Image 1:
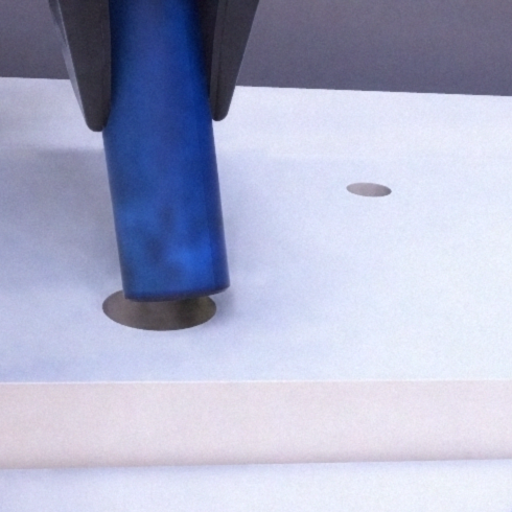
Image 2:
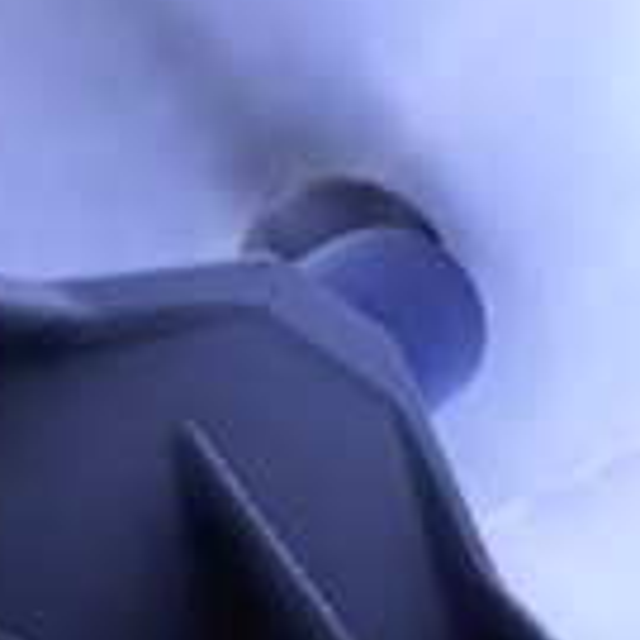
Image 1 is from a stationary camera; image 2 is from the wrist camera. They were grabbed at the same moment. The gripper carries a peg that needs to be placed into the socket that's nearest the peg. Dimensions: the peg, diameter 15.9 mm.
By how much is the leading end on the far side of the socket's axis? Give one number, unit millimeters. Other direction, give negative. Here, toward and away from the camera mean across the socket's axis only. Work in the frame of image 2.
+1
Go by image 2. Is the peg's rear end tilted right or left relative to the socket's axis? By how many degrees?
Left, 16 degrees
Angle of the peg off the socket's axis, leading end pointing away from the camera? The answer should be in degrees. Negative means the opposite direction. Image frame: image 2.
+8
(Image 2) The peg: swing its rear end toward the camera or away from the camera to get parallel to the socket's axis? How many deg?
Away, 8 degrees
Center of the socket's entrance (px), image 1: [159, 306]
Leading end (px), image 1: [177, 293]
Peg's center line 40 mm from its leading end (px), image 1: [143, 14]
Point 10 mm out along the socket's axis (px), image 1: [160, 244]
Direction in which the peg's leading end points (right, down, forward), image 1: [0.09, 0.97, 0.22]
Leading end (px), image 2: [392, 324]
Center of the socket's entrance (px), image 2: [342, 278]
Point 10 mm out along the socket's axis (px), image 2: [330, 331]
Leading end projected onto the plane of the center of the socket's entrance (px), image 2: [395, 304]
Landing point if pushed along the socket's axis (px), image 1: [177, 317]
